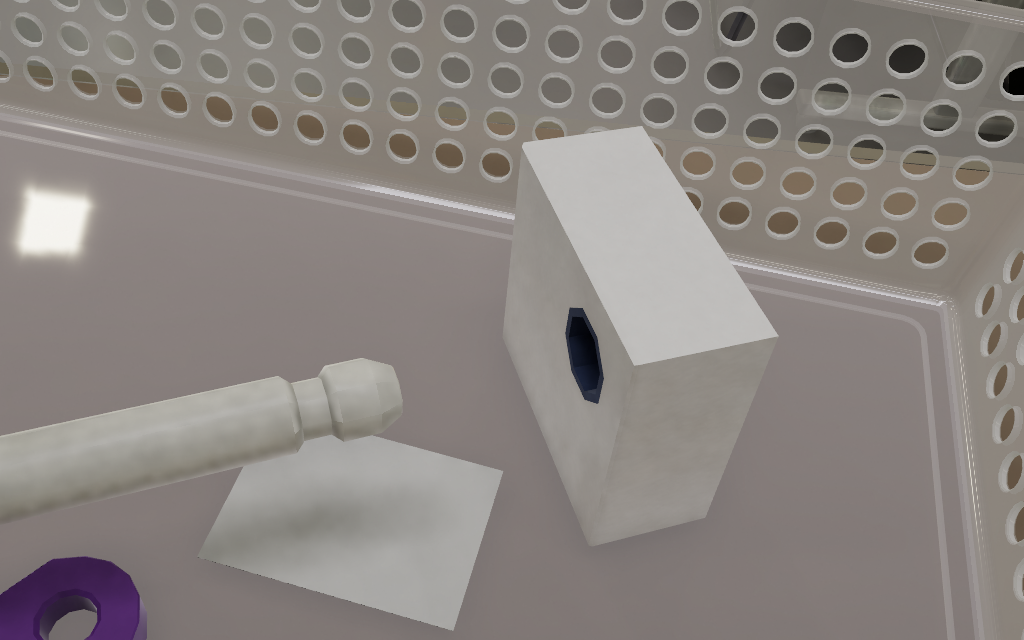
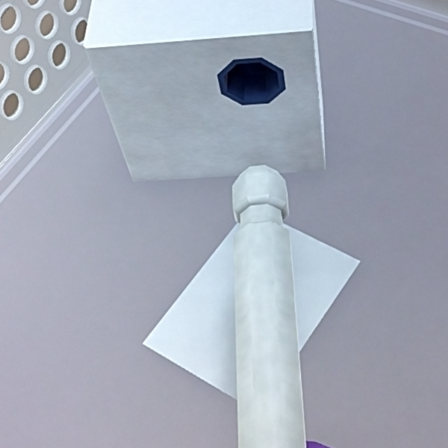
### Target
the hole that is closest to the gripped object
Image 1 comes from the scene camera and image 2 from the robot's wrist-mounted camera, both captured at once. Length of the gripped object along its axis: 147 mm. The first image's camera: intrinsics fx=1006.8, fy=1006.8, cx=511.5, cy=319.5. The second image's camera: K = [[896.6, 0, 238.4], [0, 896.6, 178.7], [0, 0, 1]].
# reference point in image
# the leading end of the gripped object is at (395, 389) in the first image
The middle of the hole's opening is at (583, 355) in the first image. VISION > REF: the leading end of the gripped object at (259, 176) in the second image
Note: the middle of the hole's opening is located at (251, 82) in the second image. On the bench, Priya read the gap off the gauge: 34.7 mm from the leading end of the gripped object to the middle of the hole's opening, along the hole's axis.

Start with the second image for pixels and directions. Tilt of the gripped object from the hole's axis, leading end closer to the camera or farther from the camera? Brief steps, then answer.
Leading end at (259, 176)
50 mm back along its center line: (269, 375)
If it were straight, that would be at (255, 378)
The difference has a component of 3.7 px closer to the camera
At about 2.27 px/mm, that's 3.7 / 2.27 = 1.6 mm
Its tail end leans asin(1.6 / 50) = 2° that way, so its leading end points farther from the camera
Final answer: Farther

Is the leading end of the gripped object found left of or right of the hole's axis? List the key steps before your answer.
Leading end at (259, 176), hole at (251, 82)
Gap along the axis ≈ 34.7 mm
Pushed straight in, it lands at (261, 68)
Its miss has a component of 9.2 px right
Scale that way ≈ 3.93 px/mm
Offset = 9.2 / 3.93 = 2.3 mm
Final answer: Right

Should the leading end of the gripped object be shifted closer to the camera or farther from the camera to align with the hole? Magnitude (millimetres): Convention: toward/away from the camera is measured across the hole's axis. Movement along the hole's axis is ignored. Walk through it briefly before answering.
The second image: leading end at (259, 176), hole at (251, 82)
The first image: leading end at (395, 389), hole at (583, 355)
Let g be the gap along the axis, d the offset away from the second image's camera, and s the offset to the right in the second image
s ≈ 2.3 mm
In the second image it looks 21.4 mm out along the axis: 0.72 g + 0.69 d = 21.4
In the first image it looks 31.1 mm out along the axis: 0.95 g + 0.28 d - 0.16 s = 31.1
Solving: g = 34.6 mm, d = -5.1 mm
Final answer: 5.1 mm farther

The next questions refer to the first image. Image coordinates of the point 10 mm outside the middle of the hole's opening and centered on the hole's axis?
(530, 365)

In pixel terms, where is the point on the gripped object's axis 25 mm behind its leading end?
(240, 424)

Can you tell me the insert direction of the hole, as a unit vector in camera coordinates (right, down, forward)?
[0.95, -0.18, 0.26]

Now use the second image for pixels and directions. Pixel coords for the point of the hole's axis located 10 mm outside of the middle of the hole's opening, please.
(250, 111)

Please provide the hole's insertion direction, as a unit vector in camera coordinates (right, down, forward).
[0.03, -0.79, 0.61]

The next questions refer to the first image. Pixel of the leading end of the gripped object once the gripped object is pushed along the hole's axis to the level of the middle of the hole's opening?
(593, 349)
